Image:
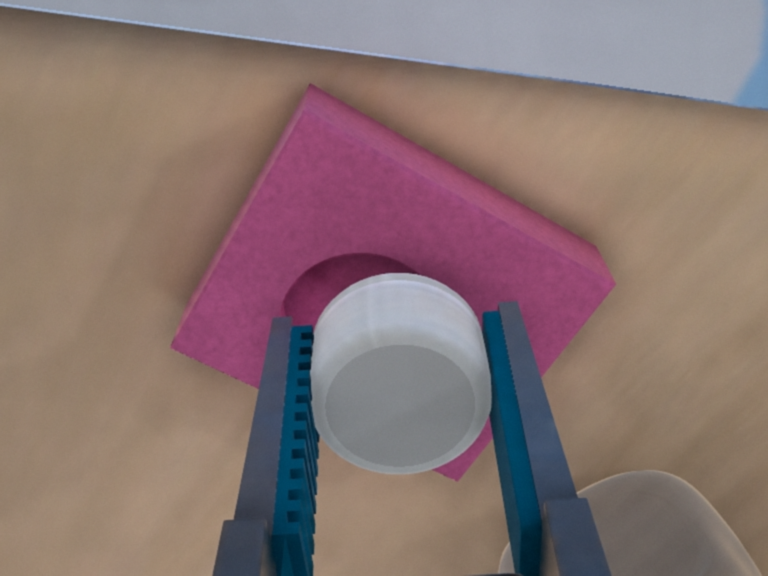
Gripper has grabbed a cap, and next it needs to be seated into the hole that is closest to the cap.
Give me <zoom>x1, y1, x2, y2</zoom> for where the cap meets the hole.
<zoom>170, 120, 610, 560</zoom>
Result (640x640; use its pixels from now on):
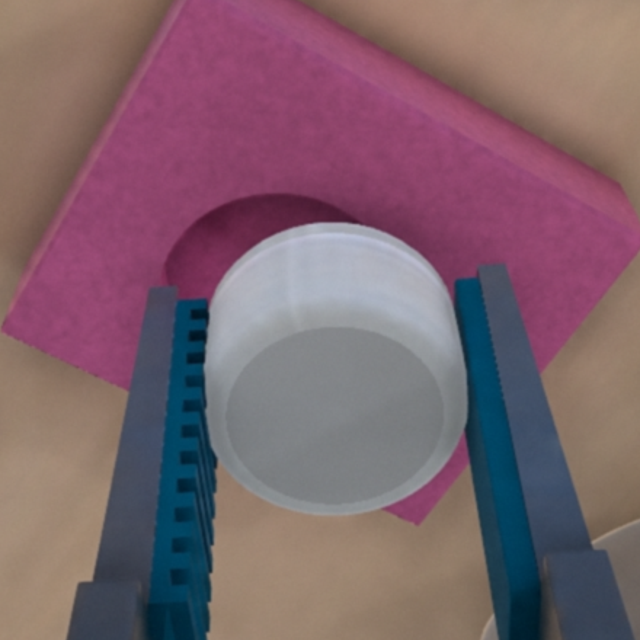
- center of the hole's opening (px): [277, 300]
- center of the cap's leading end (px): [330, 322]
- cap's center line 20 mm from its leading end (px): [334, 410]
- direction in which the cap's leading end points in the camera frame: [-0.01, -0.48, 0.88]
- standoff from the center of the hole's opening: 16.3 mm
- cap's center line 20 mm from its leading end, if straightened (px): [334, 408]
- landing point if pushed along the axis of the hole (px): [327, 263]
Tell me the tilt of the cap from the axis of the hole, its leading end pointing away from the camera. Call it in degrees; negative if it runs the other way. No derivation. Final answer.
-1
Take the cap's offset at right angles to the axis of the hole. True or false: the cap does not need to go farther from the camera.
False
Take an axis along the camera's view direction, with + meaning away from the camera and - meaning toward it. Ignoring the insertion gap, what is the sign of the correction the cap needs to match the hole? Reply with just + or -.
+
